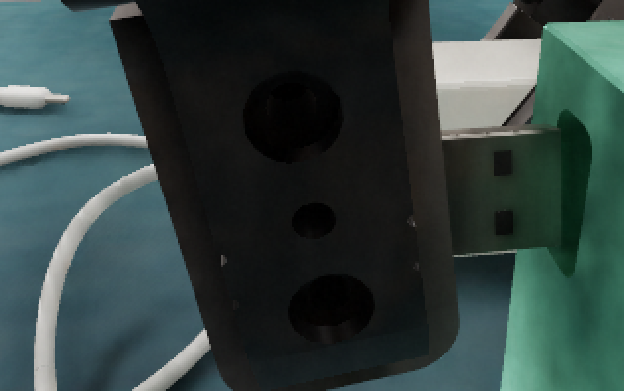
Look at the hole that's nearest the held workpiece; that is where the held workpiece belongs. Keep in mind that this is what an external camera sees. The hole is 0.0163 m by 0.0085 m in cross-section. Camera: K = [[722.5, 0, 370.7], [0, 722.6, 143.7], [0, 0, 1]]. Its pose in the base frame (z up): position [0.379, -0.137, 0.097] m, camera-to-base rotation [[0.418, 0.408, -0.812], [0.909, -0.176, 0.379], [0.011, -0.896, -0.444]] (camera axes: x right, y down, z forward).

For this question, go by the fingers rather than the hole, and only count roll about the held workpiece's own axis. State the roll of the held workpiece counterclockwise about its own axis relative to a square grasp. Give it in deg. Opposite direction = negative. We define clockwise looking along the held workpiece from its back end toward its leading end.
17

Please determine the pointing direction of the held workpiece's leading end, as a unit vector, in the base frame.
[0.27, 0.96, 0.01]

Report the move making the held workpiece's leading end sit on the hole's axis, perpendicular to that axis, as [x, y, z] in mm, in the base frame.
[2.7, -0.8, 0.4]

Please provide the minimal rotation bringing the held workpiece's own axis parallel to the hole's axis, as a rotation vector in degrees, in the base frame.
[0, 0, -1]

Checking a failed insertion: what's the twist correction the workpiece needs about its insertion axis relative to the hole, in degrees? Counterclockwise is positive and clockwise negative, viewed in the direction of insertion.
-17°

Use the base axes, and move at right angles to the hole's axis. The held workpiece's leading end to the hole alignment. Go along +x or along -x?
+x

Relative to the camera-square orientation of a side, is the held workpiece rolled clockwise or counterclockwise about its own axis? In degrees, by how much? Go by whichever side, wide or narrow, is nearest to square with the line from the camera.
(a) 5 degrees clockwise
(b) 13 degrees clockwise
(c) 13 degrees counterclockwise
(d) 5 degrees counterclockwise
b

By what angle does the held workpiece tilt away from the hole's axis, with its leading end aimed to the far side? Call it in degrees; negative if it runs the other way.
1

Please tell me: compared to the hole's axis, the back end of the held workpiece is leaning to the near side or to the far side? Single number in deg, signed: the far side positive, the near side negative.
-1

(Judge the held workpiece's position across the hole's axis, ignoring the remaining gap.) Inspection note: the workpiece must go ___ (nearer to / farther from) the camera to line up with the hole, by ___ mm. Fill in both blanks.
Nearer to, 3 mm

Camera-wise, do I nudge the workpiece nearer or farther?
nearer

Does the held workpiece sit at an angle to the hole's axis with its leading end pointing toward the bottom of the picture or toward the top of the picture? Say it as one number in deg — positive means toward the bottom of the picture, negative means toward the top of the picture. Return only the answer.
-1

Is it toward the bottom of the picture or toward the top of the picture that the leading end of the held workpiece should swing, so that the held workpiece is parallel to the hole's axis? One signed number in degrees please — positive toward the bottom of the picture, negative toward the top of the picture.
1
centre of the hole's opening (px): [565, 194]
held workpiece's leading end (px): [552, 183]
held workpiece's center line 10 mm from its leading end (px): [457, 191]
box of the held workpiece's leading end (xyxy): [543, 122, 561, 247]
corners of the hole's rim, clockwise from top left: [560, 101], [595, 137], [571, 287], [541, 240]
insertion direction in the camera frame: [0.99, -0.05, 0.13]
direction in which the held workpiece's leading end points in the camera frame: [0.99, -0.07, 0.14]
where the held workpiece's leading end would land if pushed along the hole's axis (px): [554, 183]
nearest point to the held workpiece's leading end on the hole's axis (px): [563, 194]
